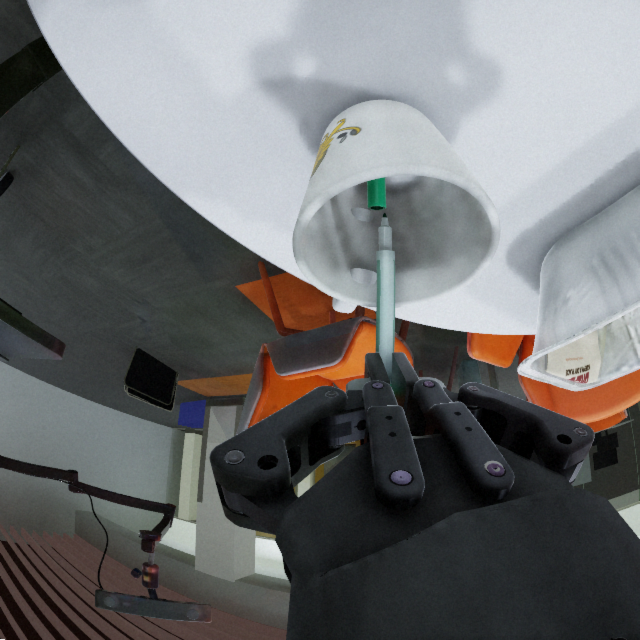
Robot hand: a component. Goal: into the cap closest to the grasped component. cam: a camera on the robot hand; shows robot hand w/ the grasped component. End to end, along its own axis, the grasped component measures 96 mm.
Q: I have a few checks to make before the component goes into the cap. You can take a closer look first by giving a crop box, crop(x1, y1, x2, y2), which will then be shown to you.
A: crop(350, 180, 450, 280)
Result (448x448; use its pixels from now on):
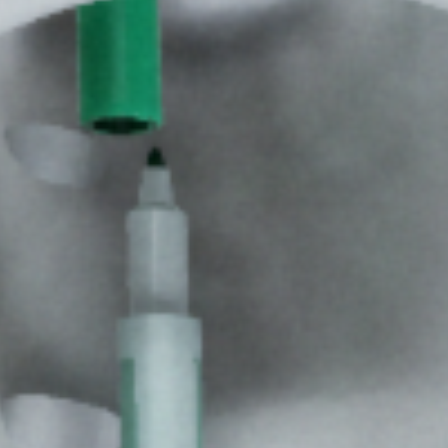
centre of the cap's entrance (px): x=121, y=125
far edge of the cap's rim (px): x=121, y=133
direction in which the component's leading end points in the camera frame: [0.00, -1.00, -0.06]
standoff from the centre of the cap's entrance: 3 mm
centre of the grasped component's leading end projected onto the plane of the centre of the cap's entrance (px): x=154, y=121
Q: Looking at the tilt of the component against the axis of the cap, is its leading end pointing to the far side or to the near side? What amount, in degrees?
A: 0°
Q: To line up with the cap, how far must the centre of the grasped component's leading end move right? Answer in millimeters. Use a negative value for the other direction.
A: -4
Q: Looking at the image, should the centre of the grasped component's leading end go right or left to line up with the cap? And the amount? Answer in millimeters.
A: 4 mm left
